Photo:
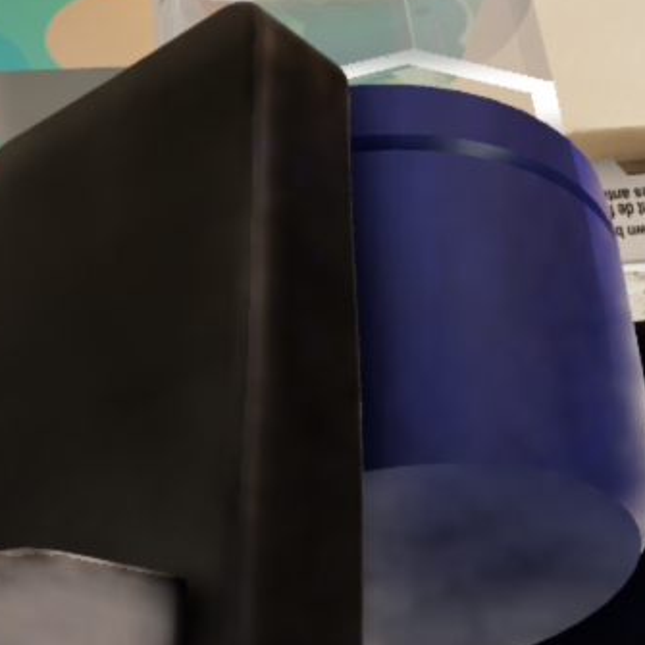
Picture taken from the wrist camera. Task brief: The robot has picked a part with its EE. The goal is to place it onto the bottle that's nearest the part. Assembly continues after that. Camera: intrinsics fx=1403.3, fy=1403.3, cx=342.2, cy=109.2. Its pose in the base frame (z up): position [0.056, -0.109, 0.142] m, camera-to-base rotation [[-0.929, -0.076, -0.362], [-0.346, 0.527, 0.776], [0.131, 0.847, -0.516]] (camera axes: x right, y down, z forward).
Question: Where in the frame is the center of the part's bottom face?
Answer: [348, 251]
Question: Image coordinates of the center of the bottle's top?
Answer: [372, 166]
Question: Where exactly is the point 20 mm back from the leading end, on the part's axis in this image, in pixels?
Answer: [395, 559]
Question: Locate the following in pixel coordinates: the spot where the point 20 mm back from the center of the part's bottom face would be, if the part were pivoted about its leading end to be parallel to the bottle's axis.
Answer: [398, 584]
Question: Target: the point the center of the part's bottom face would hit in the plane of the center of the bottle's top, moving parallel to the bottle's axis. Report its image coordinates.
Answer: [337, 175]
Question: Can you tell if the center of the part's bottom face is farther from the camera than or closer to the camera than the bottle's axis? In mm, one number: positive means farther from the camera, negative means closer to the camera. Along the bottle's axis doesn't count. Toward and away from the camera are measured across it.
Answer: 0.5
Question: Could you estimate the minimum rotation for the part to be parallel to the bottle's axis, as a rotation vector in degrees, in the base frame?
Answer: [-11, -5, 0]
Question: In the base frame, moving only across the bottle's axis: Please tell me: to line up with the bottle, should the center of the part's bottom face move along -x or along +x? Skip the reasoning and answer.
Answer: -x
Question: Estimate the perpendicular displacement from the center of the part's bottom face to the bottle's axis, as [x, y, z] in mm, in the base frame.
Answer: [-1.8, -1.4, 0.0]
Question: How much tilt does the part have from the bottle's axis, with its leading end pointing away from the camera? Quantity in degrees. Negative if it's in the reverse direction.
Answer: 12
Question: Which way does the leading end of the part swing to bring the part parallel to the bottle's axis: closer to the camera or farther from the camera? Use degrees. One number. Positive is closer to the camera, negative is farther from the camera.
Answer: 12
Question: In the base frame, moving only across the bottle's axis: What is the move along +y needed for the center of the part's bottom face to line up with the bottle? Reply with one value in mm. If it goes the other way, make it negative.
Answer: -1.4
